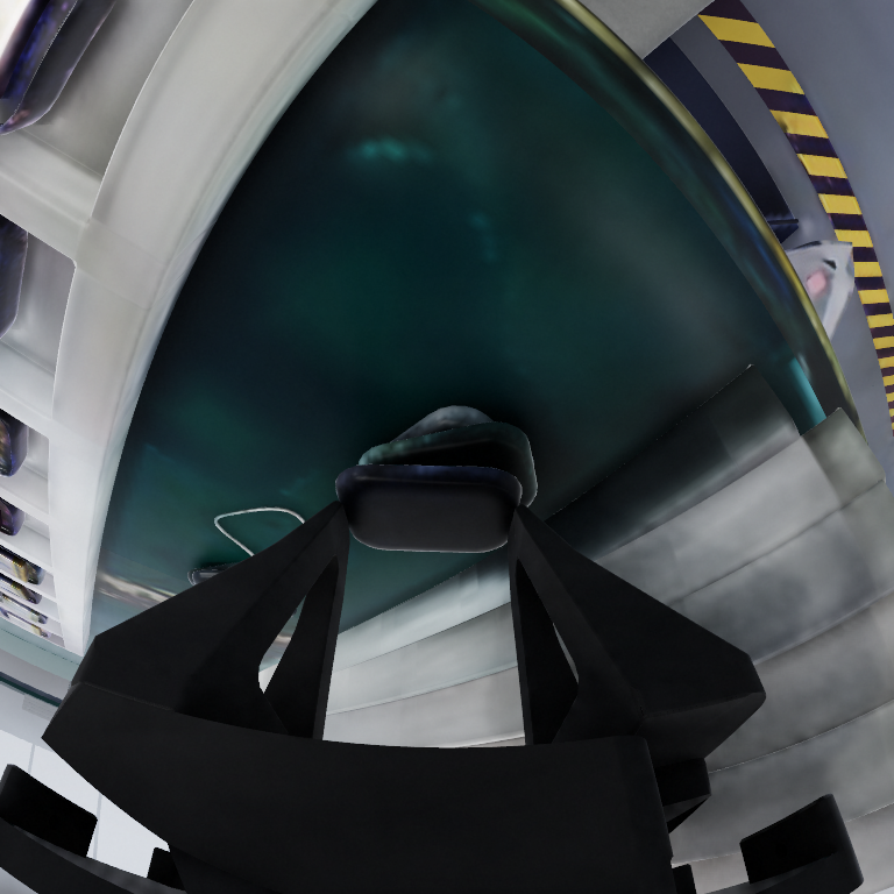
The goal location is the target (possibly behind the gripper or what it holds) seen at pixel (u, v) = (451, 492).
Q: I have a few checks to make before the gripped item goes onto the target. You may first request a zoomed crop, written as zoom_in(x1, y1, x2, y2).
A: zoom_in(210, 290, 600, 680)
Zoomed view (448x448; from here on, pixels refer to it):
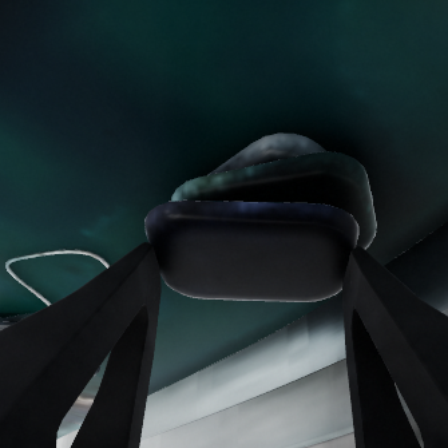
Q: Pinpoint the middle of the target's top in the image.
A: (278, 232)
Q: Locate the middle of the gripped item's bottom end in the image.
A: (252, 253)
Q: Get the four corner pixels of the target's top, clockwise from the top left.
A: (165, 203), (356, 163), (375, 256), (218, 283)
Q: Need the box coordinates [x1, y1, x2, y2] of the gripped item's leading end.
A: [145, 200, 358, 293]
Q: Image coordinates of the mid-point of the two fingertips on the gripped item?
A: (251, 266)
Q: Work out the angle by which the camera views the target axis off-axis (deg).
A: 52.6°
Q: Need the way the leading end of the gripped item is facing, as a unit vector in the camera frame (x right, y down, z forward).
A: [0.03, -0.76, 0.65]
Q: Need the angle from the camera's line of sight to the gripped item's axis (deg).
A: 57.9°
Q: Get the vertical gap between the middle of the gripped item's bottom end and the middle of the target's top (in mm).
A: 6.3 mm
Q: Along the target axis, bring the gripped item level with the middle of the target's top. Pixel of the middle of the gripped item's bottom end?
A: (252, 231)
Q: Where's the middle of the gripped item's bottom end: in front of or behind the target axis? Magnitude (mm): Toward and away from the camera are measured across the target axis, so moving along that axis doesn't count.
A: In front, 0.7 mm
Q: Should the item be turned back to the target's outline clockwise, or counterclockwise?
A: counterclockwise
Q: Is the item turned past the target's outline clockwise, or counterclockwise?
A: clockwise
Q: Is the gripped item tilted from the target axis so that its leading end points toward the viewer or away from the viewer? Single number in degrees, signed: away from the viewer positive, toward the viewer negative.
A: -2.9
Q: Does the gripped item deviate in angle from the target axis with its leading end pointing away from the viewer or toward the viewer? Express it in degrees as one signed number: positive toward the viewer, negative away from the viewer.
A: 2.9
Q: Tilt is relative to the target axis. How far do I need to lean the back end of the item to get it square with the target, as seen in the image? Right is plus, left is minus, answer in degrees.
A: 3.3°
